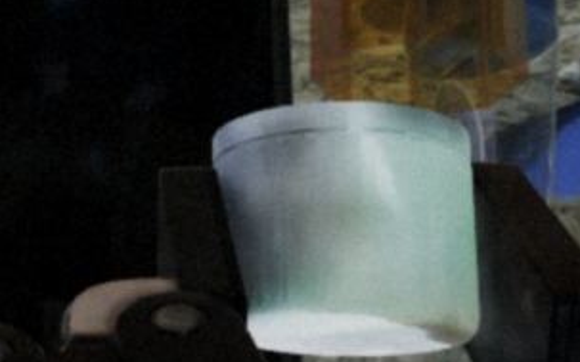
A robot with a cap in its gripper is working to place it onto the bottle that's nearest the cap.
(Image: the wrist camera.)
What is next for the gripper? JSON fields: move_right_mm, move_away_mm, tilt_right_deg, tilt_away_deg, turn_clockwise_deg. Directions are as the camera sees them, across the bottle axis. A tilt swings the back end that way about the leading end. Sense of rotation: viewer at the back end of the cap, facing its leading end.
{"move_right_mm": 9.9, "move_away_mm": 0.1, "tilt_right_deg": -1, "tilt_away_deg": -3, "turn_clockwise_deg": 0}

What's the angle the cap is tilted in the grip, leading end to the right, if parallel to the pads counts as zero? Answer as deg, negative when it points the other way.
3
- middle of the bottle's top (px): x=417, y=80
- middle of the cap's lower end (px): x=338, y=141
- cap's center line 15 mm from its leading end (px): x=339, y=258
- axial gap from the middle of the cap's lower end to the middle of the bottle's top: 8 mm
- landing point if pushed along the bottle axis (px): x=338, y=81
